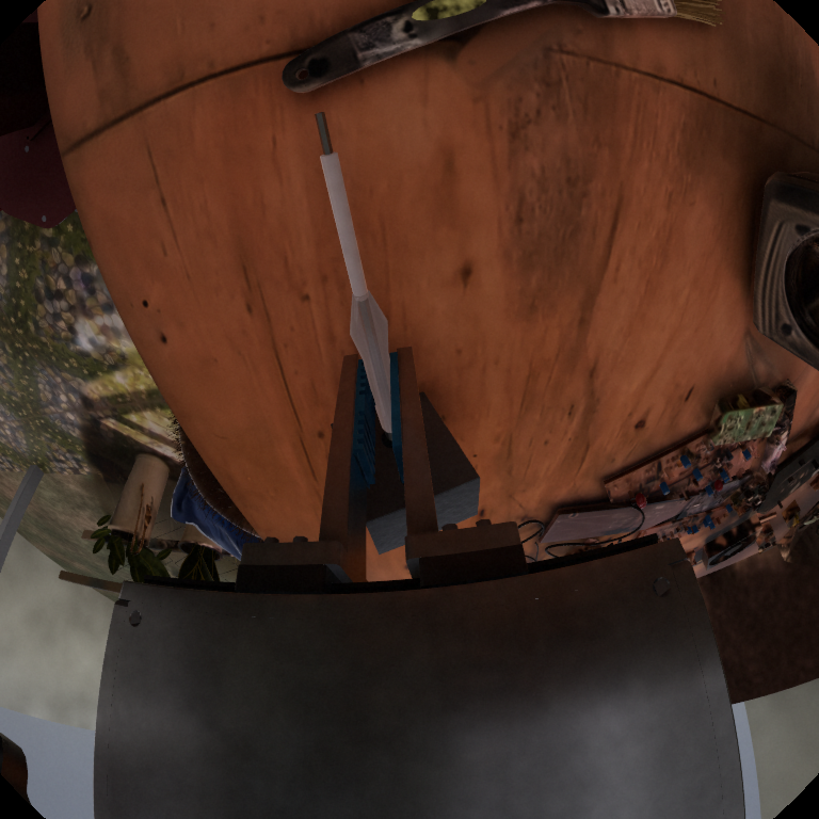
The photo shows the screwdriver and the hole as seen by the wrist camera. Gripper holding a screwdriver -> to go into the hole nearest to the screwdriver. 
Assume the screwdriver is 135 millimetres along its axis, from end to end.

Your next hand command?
Tilt the screwdriver's rear end 6° away from the camera, pivoting on its leading end. Then push it straight in.
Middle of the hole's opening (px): [394, 437]
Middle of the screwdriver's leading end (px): [395, 434]
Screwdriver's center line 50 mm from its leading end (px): [375, 353]
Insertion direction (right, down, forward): [0.11, 0.71, 0.70]
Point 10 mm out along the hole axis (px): [391, 423]
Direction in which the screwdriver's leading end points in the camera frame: [0.12, 0.64, 0.76]
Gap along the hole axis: 2.8 mm
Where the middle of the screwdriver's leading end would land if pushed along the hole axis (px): [395, 438]
